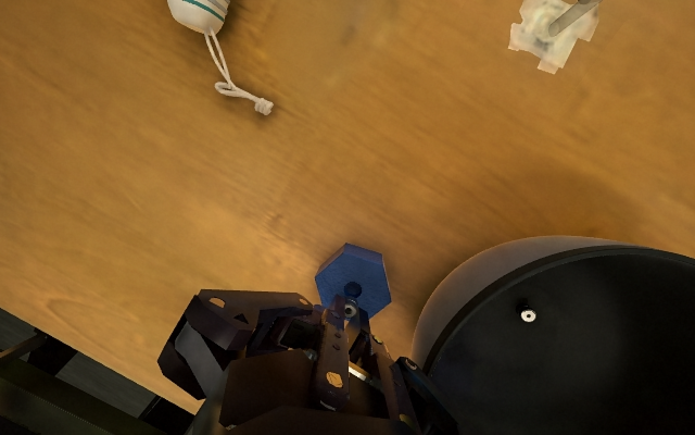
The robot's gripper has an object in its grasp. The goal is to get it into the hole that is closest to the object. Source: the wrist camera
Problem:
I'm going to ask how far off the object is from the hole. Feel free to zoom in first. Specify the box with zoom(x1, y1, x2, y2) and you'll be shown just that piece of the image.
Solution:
zoom(300, 230, 410, 340)
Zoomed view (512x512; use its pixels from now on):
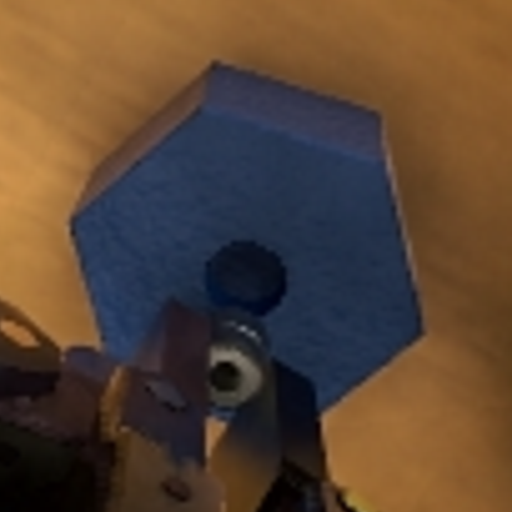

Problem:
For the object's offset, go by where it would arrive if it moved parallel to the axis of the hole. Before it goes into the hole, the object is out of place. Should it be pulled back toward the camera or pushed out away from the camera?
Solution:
Pulled back
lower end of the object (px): (232, 339)
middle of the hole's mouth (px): (245, 280)
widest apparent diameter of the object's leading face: 75 px
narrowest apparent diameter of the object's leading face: 67 px
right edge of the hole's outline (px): (287, 287)
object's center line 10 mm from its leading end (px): (225, 377)
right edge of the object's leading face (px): (269, 346)
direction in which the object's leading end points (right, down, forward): [0.10, -0.22, 0.97]
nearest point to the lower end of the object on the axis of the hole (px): (239, 320)
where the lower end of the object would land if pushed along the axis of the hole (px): (238, 298)
